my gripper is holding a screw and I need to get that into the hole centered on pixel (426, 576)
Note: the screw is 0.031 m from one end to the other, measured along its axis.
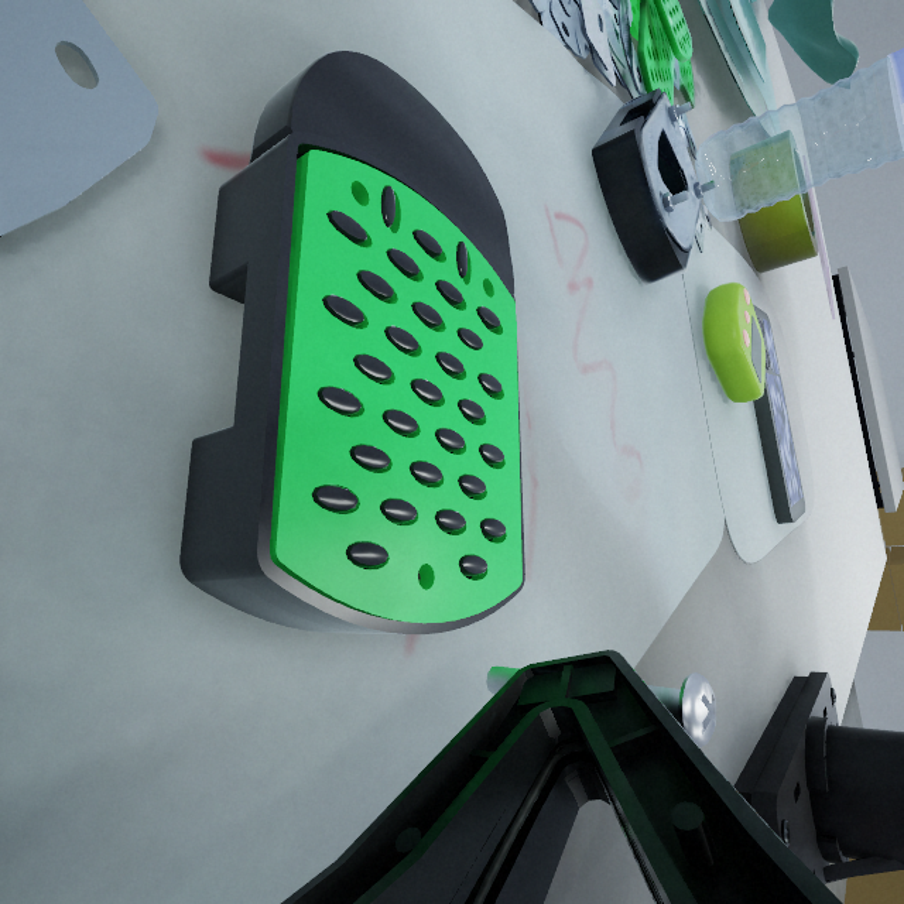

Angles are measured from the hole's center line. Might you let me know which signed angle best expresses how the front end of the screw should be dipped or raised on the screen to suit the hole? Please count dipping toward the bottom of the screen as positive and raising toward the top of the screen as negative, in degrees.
+3°
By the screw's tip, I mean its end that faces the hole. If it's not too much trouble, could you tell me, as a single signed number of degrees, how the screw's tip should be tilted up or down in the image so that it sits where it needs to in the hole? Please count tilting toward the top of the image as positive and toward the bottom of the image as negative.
-3°
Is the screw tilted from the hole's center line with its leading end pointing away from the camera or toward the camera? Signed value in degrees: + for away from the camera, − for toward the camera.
5
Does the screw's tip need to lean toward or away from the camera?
It needs to lean toward the camera.
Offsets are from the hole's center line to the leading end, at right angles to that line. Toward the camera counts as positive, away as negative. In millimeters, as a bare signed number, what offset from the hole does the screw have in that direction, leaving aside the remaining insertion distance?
1.2
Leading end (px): (494, 679)
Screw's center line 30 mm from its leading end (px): (701, 710)
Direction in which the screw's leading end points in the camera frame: [-0.73, 0.13, 0.67]
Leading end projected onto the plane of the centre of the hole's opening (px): (419, 674)
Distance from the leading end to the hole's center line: 15.4 mm
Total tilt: 6°
